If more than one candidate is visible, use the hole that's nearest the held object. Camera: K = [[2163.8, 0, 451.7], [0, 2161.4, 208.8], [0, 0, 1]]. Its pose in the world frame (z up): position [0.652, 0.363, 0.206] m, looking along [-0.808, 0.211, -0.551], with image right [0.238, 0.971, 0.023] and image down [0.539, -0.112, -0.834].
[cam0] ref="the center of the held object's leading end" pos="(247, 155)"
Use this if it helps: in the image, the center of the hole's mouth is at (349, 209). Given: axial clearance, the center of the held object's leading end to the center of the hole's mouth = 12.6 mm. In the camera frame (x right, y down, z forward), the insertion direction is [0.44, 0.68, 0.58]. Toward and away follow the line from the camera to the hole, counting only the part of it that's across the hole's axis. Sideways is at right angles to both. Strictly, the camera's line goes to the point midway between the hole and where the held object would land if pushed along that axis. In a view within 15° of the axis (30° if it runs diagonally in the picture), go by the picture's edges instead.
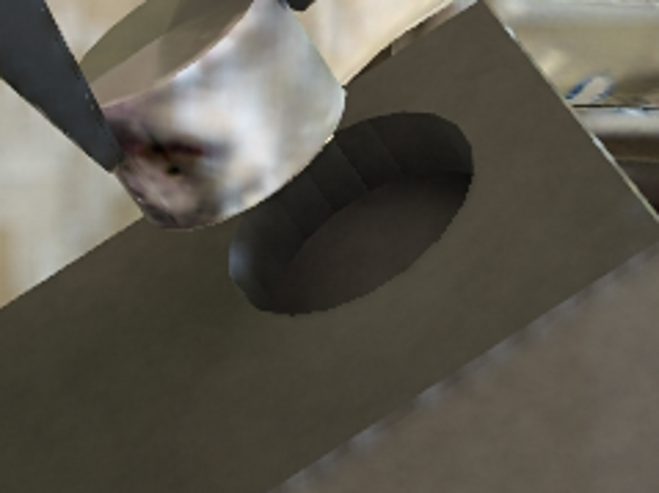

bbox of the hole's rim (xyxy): [228, 112, 473, 313]
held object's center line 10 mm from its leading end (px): (177, 56)
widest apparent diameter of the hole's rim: 277 px
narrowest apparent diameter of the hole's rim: 155 px
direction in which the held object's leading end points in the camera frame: [0.48, 0.74, 0.47]
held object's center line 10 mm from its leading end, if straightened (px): (181, 62)
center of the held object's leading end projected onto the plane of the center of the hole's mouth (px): (325, 264)

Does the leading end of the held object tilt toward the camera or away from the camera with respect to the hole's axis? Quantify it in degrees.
7.7 deg toward

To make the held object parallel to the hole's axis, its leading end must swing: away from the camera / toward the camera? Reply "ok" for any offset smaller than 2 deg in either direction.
away

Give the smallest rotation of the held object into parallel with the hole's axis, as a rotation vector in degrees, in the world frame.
[-1, 7, 4]

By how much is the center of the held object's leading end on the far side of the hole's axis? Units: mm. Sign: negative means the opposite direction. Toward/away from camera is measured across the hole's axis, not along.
-4.5

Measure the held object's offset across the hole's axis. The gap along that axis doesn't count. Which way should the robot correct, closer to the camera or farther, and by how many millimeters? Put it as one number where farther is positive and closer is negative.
+4.5 mm

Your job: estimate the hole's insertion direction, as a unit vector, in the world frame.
[0.00, 0.48, -0.88]
